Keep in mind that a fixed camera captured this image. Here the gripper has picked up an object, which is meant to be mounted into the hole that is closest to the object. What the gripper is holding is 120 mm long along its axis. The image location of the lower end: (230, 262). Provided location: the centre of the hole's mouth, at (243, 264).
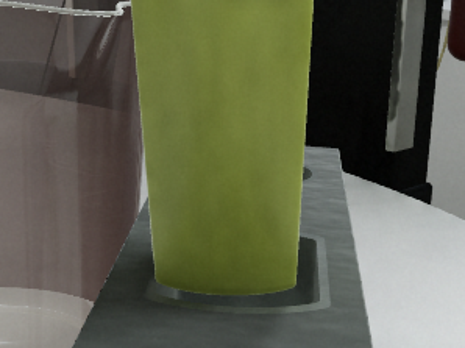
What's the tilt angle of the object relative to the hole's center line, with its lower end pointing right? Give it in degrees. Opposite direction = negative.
1
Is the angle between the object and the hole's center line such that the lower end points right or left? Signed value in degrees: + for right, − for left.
1
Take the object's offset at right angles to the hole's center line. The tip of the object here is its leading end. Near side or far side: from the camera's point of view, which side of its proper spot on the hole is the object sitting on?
Near side
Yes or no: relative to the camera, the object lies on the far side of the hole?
No
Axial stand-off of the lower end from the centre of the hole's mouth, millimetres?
1.2 mm
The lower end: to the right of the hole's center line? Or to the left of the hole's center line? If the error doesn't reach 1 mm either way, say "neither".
left
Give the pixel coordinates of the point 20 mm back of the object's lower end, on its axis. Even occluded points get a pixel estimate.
(229, 146)
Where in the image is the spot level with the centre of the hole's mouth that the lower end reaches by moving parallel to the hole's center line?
(230, 268)
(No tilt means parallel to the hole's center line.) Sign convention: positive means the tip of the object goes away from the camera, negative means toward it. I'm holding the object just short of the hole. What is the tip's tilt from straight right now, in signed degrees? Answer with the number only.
2
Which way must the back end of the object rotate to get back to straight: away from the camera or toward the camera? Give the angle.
Away from the camera, 2°
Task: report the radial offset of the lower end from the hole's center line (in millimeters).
3.7
